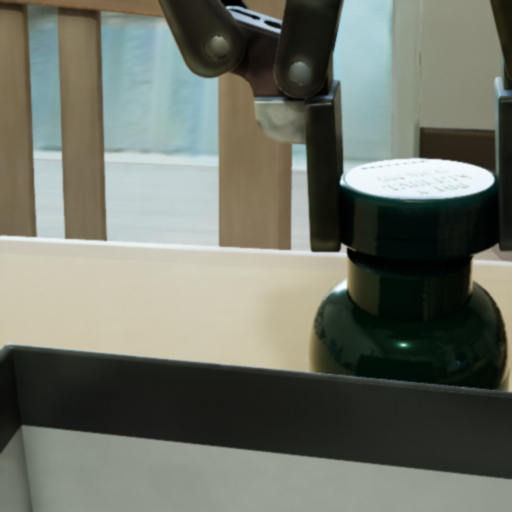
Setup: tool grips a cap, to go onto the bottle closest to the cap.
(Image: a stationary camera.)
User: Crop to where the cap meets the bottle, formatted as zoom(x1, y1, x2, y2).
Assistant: zoom(282, 110, 512, 340)
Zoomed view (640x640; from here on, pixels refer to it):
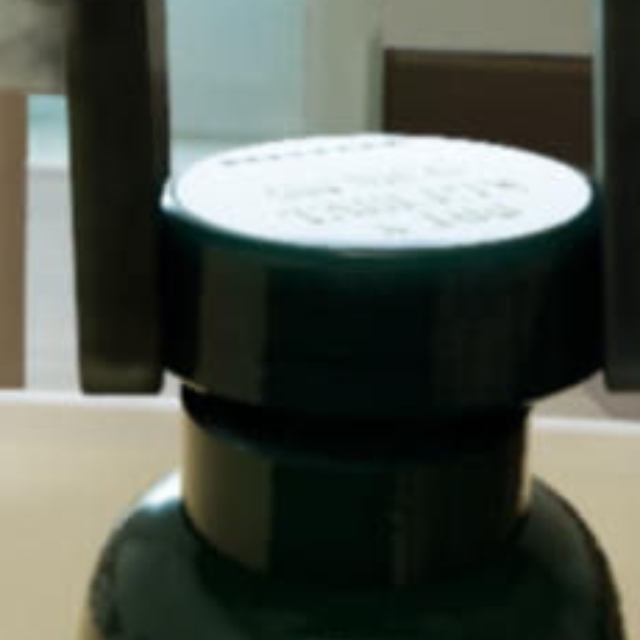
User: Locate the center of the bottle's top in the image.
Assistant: (355, 391)
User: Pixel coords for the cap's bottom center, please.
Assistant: (378, 347)
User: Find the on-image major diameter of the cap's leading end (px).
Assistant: 461
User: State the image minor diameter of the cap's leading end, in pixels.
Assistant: 143
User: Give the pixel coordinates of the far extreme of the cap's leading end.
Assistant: (379, 279)
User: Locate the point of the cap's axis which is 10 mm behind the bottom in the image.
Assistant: (380, 237)
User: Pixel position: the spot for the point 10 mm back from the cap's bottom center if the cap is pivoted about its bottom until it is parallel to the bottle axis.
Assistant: (380, 242)
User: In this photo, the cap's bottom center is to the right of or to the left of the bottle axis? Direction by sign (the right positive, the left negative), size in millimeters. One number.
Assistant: 1.9
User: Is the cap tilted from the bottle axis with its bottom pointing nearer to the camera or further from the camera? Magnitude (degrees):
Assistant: 7° nearer
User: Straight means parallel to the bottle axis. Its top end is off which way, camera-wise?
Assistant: Away from the camera.
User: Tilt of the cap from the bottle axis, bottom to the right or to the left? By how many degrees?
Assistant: 0°
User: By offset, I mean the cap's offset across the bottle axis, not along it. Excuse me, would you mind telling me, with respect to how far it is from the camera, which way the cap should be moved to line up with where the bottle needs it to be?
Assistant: Nearer the camera
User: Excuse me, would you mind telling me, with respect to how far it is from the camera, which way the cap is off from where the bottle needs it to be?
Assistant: Too far from the camera
